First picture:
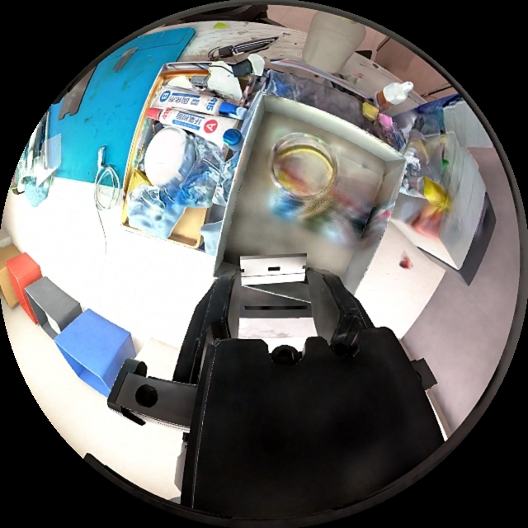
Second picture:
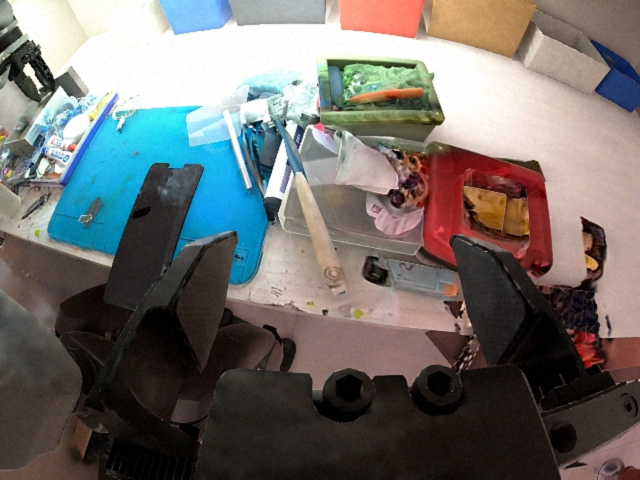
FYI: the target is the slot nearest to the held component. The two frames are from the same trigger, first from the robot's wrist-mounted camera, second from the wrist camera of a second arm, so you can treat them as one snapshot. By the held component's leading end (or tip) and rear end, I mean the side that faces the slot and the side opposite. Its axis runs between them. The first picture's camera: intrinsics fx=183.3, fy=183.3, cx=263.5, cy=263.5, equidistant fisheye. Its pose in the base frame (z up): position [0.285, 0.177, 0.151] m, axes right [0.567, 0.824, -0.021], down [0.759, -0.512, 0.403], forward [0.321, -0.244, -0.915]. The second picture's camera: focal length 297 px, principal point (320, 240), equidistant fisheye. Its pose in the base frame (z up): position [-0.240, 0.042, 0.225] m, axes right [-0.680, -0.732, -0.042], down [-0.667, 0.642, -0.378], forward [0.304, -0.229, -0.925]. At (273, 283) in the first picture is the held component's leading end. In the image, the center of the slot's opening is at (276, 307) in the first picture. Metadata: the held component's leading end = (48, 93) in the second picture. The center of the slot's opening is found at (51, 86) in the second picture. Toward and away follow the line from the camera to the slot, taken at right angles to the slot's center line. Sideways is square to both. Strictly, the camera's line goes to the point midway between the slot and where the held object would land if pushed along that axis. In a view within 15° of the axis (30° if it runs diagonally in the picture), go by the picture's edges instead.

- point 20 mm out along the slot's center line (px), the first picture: (277, 281)
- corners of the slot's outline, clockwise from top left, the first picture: (244, 305), (306, 305), (308, 309), (243, 309)
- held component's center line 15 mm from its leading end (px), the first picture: (274, 261)
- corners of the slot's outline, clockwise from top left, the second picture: (43, 90), (58, 81), (59, 82), (45, 91)
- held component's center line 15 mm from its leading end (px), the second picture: (45, 98)
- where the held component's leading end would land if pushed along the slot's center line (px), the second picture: (52, 86)
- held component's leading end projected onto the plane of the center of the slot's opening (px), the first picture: (272, 306)
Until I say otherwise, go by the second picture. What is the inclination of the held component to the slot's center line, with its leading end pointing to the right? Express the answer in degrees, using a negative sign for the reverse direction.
4.9
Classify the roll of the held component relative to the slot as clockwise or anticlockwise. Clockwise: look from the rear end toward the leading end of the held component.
anticlockwise
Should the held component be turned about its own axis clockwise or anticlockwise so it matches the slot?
clockwise
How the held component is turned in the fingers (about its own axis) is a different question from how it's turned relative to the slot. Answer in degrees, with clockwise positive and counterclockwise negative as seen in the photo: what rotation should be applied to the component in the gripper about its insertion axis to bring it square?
+6.1°
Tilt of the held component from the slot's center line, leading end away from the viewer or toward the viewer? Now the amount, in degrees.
away, 2.0°
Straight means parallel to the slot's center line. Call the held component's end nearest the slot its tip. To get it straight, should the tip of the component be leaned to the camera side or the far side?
Lean it 2.0° to the camera side.
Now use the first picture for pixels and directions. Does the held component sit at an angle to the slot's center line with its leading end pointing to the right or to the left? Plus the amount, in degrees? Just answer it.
left, 0.3°
